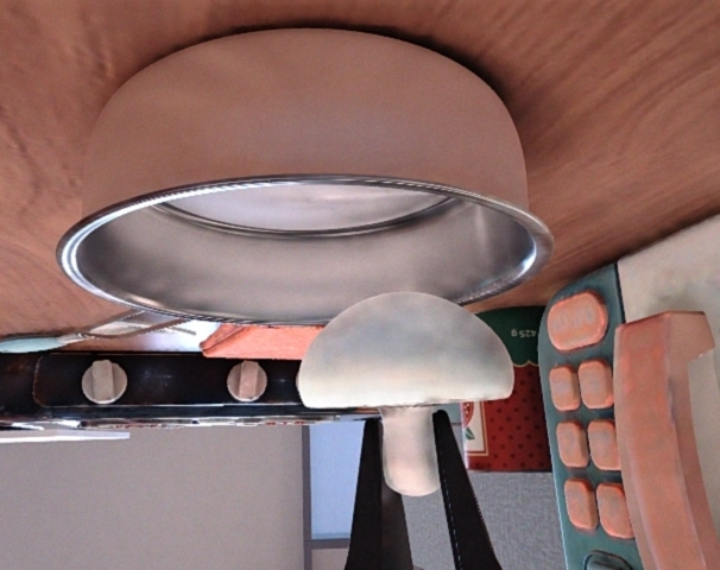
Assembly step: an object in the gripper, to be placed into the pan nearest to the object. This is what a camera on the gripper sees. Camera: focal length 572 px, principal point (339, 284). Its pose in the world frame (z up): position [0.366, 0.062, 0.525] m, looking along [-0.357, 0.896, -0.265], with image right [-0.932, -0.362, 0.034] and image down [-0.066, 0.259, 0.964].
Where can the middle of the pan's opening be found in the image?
(310, 280)

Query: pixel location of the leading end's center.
(398, 292)

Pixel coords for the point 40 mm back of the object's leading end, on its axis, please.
(411, 481)

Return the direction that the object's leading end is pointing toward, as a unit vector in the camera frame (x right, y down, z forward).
[-0.05, -0.98, 0.18]

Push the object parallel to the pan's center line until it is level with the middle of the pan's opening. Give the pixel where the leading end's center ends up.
(397, 282)

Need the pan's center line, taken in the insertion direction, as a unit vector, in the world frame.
[0.00, 0.00, -1.00]

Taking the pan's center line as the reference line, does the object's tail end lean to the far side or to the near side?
Far side

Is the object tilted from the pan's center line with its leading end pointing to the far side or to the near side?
Near side

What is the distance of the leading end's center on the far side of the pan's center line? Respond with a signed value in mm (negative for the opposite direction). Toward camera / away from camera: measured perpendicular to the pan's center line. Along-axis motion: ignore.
+4.7

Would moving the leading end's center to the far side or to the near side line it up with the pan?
Near side

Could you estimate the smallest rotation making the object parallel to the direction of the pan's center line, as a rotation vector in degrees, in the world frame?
[4, 3, 0]

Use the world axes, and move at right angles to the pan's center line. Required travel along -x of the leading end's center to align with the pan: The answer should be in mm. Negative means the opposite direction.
-19.3

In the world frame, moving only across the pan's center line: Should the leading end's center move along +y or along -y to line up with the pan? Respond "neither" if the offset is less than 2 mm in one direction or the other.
+y
